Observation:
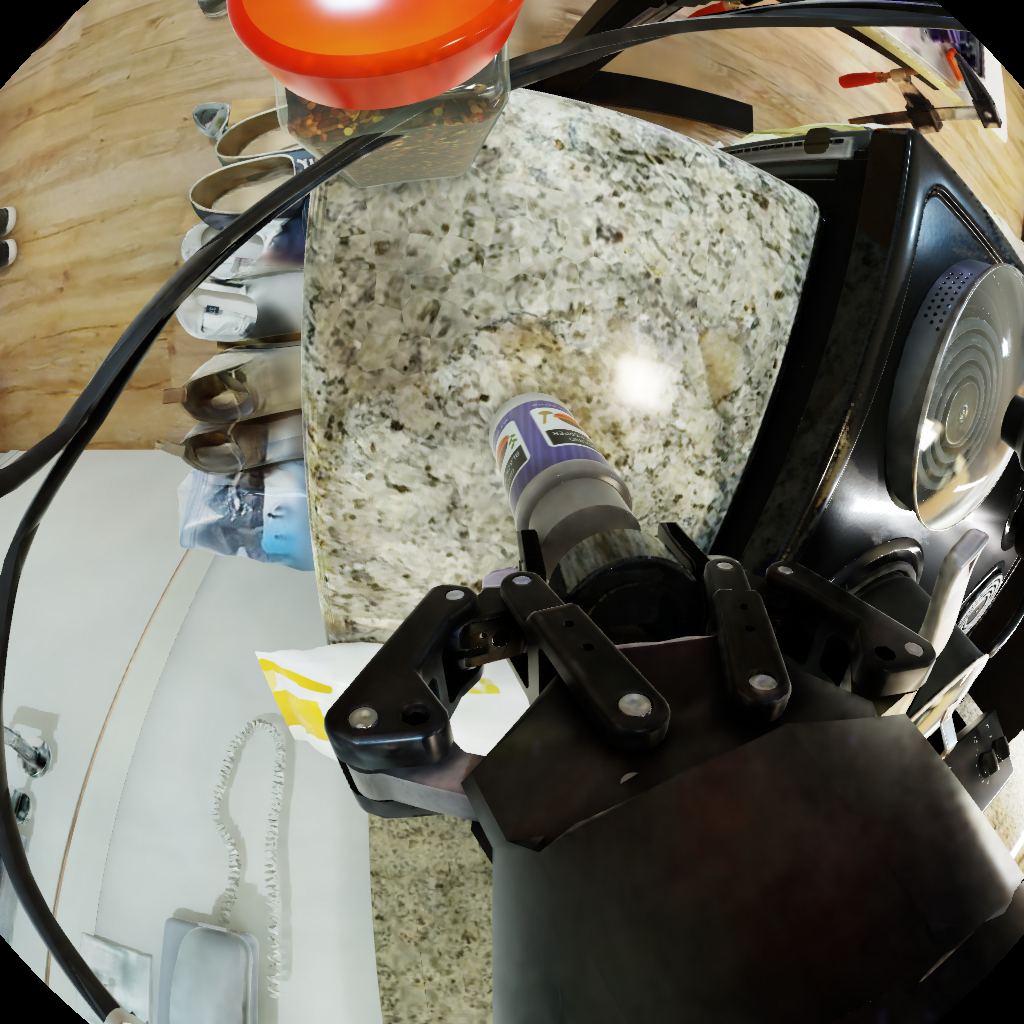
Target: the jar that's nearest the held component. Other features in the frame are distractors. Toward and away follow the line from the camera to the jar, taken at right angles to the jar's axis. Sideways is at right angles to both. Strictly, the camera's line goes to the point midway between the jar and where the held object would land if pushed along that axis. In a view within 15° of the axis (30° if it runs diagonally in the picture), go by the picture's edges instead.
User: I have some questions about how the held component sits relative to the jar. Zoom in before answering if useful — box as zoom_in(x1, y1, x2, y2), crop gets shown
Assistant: zoom_in(440, 450, 700, 710)
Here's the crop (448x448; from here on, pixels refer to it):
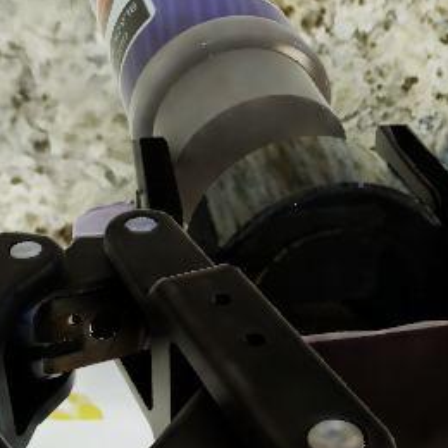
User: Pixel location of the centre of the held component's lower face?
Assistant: [302, 248]
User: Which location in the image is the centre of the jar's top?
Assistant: [262, 174]
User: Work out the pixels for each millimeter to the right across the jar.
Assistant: 4.8
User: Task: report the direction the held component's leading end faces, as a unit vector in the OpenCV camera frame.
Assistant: [-0.04, -0.31, 0.95]
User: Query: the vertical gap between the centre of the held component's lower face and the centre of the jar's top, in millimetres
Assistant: 23.1
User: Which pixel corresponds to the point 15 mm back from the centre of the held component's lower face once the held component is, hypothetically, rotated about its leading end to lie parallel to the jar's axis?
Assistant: [331, 307]
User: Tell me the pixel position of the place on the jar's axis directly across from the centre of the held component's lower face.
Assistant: [299, 250]
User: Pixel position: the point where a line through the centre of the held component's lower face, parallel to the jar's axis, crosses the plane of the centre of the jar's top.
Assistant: [265, 173]
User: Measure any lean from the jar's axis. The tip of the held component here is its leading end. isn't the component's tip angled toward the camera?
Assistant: no
